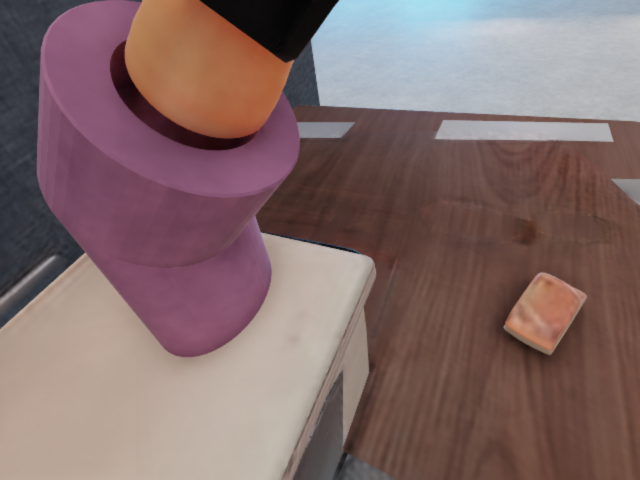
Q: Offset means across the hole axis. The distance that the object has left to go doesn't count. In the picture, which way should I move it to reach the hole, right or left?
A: left
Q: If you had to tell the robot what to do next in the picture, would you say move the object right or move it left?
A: I'd say move it left.
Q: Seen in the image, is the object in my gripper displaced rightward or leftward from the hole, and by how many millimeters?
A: Rightward, 1.2 mm
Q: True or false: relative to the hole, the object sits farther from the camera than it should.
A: True
